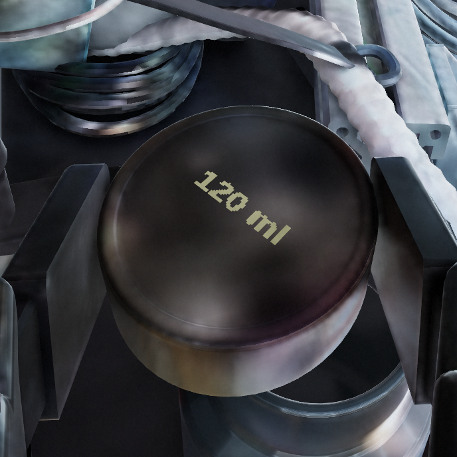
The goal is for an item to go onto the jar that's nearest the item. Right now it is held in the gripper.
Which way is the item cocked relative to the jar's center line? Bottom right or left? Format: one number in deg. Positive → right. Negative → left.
+0.4
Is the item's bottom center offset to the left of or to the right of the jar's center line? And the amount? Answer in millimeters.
15 mm left
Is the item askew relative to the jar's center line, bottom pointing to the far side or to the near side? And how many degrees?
5.9 deg to the far side
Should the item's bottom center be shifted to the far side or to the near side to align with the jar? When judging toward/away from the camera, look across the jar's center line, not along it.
far side
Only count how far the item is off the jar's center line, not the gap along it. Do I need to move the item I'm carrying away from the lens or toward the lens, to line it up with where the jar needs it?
I need to move it away from the lens.
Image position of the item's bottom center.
[241, 258]
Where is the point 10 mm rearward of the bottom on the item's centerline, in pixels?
[241, 227]
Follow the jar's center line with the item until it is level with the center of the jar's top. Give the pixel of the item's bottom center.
[241, 312]
